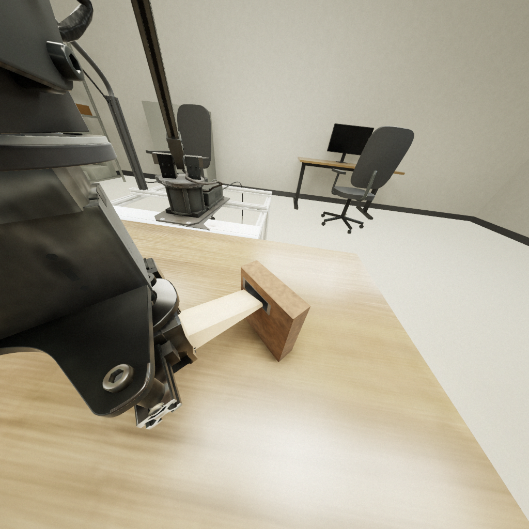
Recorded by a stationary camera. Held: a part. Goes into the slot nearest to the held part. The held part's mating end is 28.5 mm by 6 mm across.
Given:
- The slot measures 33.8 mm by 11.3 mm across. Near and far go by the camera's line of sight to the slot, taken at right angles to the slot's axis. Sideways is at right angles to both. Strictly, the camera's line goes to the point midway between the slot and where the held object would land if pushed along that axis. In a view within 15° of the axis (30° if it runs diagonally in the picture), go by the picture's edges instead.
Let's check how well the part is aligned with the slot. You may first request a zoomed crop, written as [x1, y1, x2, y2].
[160, 240, 300, 380]
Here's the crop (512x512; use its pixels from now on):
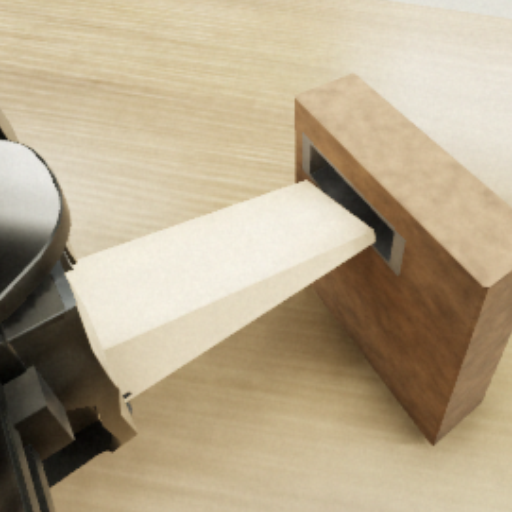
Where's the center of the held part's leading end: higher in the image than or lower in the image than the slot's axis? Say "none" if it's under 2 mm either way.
none
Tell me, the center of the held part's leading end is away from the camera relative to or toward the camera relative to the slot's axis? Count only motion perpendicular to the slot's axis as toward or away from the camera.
Away
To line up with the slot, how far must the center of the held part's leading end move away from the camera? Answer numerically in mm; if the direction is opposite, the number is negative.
-4.8
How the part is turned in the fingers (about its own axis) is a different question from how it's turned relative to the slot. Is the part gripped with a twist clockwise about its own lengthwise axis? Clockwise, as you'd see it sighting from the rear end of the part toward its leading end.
No
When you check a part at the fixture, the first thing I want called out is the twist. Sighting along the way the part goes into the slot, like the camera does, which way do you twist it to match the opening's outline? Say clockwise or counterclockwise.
clockwise
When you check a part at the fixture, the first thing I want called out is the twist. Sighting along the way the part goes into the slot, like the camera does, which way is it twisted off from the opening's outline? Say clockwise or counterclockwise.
counterclockwise
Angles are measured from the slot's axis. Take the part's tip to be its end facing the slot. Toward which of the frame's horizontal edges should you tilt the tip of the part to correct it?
Toward the top edge
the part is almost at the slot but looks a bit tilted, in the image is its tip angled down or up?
its tip is angled down.
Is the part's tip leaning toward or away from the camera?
It's leaning away from the camera.
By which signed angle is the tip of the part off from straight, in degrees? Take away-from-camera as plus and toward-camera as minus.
+2°
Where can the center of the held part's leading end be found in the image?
(340, 208)
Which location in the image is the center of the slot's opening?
(348, 200)
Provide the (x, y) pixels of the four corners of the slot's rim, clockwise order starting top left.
(310, 143), (394, 232), (389, 263), (309, 174)
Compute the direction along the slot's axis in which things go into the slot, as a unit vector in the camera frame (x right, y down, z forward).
[0.78, -0.32, 0.53]
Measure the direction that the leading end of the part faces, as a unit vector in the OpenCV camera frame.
[0.78, -0.28, 0.56]
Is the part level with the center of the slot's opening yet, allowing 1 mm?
Yes
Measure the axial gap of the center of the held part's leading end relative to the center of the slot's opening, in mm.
0.6
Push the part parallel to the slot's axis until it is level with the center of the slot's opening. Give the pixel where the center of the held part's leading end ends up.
(342, 207)
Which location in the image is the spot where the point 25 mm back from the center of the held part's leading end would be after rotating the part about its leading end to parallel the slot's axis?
(249, 256)
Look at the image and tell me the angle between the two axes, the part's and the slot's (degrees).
3
